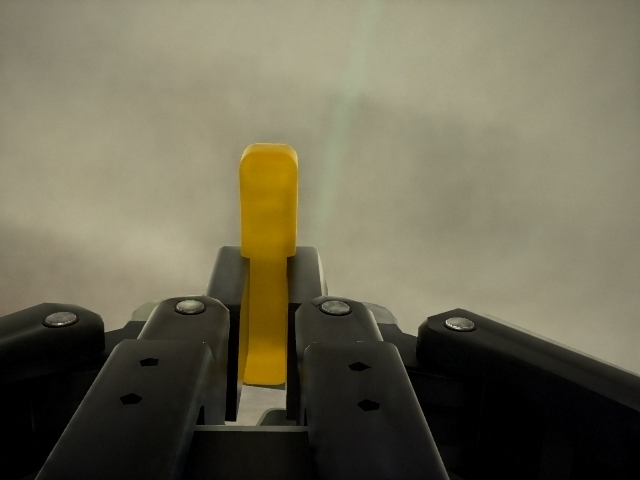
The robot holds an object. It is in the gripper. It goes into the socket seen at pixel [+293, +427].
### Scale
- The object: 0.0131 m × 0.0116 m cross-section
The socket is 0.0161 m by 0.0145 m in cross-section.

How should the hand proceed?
Swing the object's tail end 11° to the far side, pivoting on its leading end. Twist it 11° clockwise, as seen from its tail end. Move the object 6.5 mm right and 7.7 mm to the near side. Then push it straight in.
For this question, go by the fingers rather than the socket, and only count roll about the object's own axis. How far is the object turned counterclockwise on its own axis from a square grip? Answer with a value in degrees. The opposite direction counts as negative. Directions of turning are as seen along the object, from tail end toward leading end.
-3
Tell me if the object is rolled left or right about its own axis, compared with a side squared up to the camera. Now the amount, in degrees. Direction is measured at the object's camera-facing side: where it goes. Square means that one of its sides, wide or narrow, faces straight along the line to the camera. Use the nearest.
Left, 4°
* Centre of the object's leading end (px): [265, 374]
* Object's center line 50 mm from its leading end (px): [268, 160]
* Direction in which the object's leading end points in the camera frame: [-0.04, 0.91, 0.40]
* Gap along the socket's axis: 8.8 mm
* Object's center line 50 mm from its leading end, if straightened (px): [272, 150]
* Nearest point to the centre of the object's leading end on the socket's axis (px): [294, 389]
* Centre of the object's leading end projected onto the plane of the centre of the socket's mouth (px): [264, 411]
